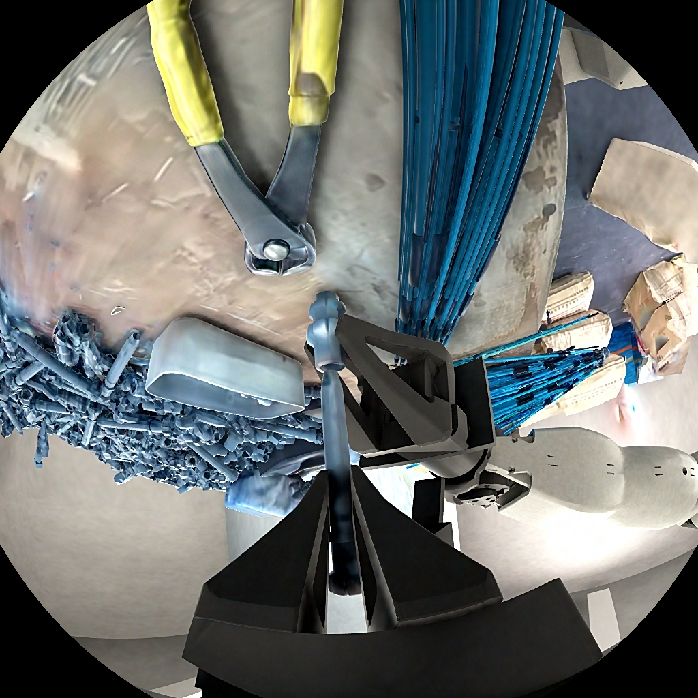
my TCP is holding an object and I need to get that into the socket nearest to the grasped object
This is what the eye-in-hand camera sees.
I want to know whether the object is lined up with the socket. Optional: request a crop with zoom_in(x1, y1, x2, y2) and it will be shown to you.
zoom_in(260, 340, 390, 470)
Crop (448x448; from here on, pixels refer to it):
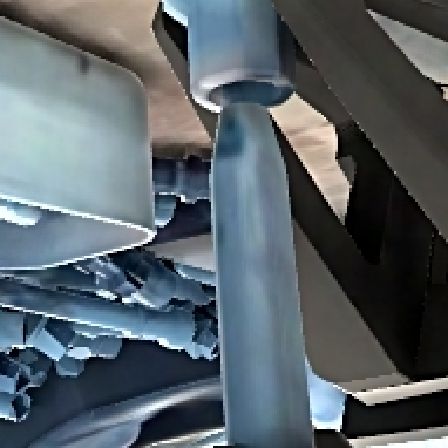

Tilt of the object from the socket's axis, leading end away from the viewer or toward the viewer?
away

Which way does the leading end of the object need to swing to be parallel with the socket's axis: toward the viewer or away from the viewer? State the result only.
toward

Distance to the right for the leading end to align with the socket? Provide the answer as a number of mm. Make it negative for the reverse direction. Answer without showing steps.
0.4
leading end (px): [243, 112]
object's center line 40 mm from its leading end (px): [266, 400]
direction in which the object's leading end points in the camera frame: [-0.10, -0.86, 0.50]
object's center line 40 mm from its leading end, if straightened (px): [267, 403]
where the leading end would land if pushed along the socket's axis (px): [241, 89]
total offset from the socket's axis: 2.1 mm
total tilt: 4°
